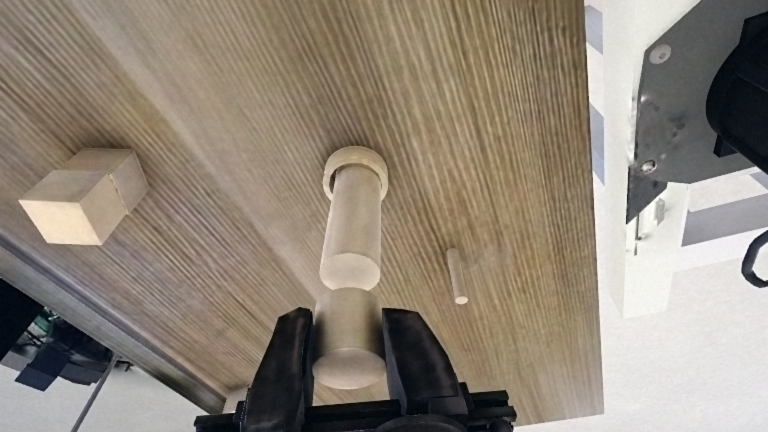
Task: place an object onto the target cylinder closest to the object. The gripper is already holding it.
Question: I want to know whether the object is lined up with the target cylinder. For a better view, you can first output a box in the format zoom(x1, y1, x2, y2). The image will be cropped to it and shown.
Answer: zoom(230, 210, 430, 410)
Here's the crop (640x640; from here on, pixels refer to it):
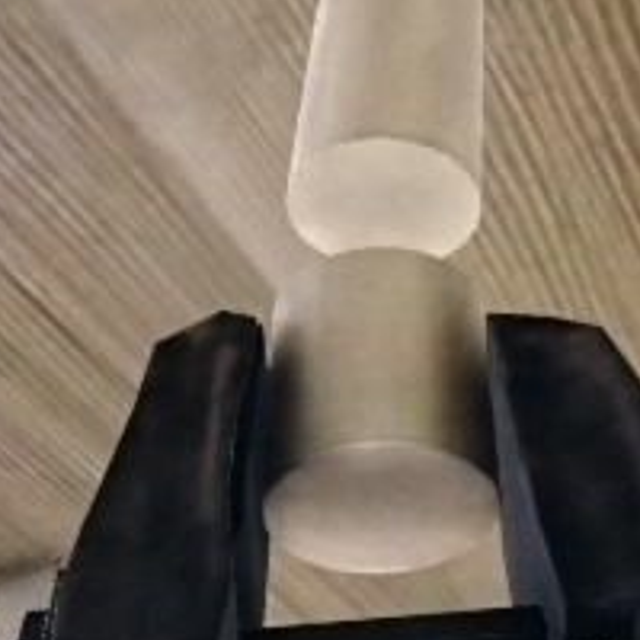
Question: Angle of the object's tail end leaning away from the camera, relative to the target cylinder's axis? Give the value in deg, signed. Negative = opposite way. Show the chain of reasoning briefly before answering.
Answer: Leading end at (379, 316)
20 mm back along its center line: (381, 446)
If it were straight, that would be at (369, 448)
The difference has a component of 1.8 px nearer to the camera
At about 4.32 px/mm, that's 1.8 / 4.32 = 0.4 mm
Its tail end leans asin(0.4 / 20) = 1° that way, so its leading end points further from the camera
Final answer: -1
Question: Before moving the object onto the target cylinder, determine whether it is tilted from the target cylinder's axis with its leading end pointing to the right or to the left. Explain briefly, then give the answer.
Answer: Leading end at (379, 316)
20 mm back along its center line: (381, 446)
If it were straight, that would be at (369, 448)
The difference has a component of 12.1 px to the right
At about 7.99 px/mm, that's 12.1 / 7.99 = 1.5 mm
Its tail end leans asin(1.5 / 20) = 4° that way, so its leading end points to the left
Final answer: Left
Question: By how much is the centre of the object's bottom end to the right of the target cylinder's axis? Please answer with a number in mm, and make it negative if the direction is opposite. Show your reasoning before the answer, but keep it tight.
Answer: Leading end at (379, 316), target cylinder at (384, 207)
Gap along the axis ≈ 18.3 mm
Pushed straight on, it lands at (387, 215)
Its miss has a component of 3.4 px to the right
Scale that way ≈ 6.74 px/mm
Offset = 3.4 / 6.74 = 0.5 mm
Final answer: +0.5
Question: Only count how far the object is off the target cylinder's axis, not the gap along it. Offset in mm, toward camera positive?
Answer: -1.7 mm
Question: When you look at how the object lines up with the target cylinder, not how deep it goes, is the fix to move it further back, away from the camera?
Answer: No
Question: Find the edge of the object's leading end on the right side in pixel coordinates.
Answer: (484, 316)
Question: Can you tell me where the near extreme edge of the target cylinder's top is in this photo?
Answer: (389, 139)
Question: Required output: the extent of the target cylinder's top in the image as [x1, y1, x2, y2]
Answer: [285, 139, 481, 269]
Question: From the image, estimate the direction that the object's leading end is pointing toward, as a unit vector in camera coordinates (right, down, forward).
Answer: [-0.09, -0.63, 0.77]
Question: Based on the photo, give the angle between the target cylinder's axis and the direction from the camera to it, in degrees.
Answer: 49°
